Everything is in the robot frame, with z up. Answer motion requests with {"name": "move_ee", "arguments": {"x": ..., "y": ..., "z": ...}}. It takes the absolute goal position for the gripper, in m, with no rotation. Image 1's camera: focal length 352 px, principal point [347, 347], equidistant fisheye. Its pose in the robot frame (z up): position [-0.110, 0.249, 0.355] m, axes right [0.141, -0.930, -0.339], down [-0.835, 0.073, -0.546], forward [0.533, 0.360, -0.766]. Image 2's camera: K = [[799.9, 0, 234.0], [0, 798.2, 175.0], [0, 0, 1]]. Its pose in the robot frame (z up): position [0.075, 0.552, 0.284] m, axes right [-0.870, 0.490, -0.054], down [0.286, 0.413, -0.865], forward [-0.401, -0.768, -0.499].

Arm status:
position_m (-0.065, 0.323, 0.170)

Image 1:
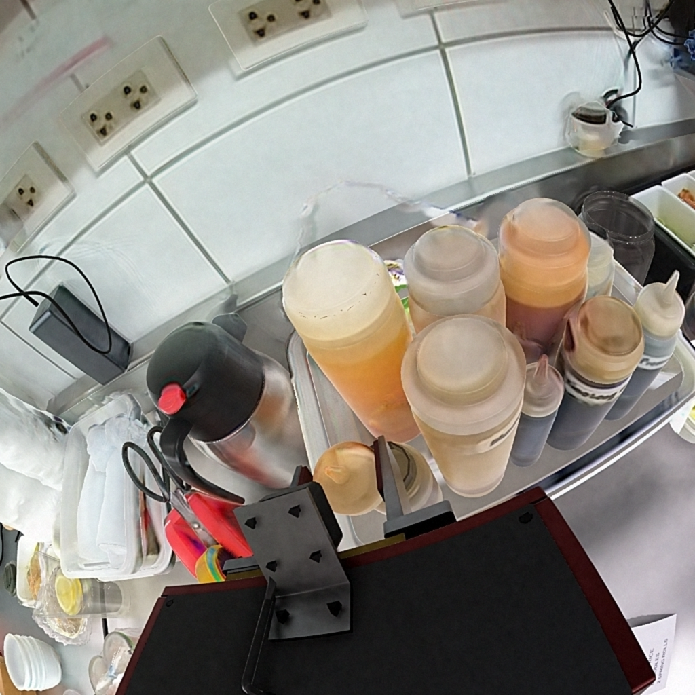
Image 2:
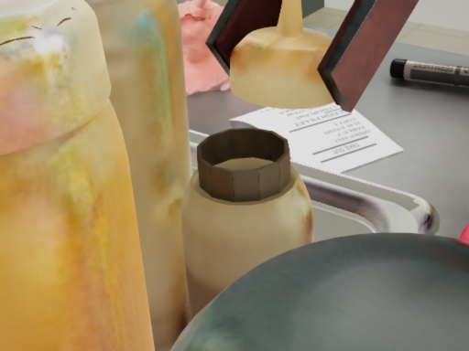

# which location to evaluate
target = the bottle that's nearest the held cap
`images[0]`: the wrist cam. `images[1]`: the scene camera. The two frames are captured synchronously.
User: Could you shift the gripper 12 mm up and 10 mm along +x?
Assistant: {"name": "move_ee", "arguments": {"x": -0.055, "y": 0.323, "z": 0.182}}
